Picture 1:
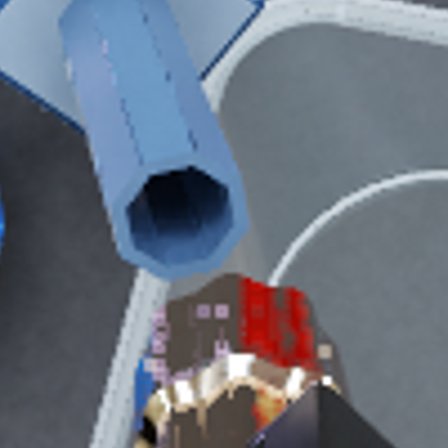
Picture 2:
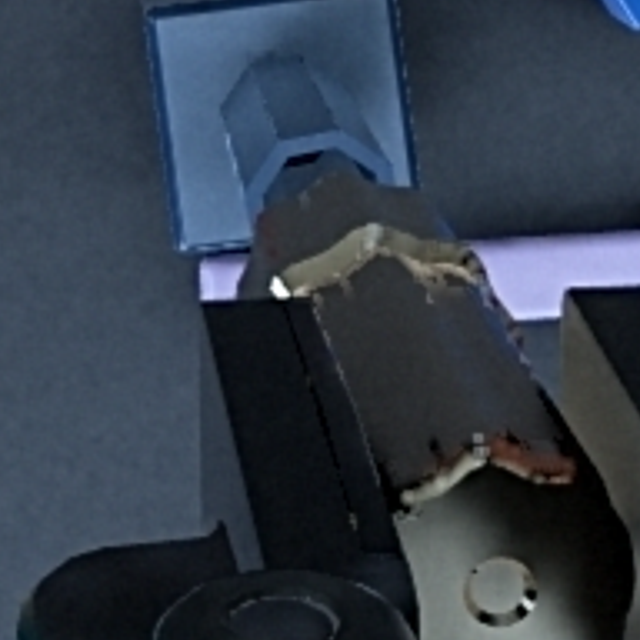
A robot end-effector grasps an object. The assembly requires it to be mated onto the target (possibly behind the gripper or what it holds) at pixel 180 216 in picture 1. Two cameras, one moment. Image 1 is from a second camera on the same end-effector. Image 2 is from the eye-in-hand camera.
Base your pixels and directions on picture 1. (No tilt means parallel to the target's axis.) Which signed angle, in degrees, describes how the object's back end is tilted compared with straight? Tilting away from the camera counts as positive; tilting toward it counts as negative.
-4.2°
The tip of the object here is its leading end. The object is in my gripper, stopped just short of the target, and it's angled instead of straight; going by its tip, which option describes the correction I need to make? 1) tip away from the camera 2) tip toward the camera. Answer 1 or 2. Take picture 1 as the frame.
2
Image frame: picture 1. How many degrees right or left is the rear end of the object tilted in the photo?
6.3° left.
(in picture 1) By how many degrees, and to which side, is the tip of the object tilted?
6.3° to the right
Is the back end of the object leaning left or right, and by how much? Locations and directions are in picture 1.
Left, 6.3°
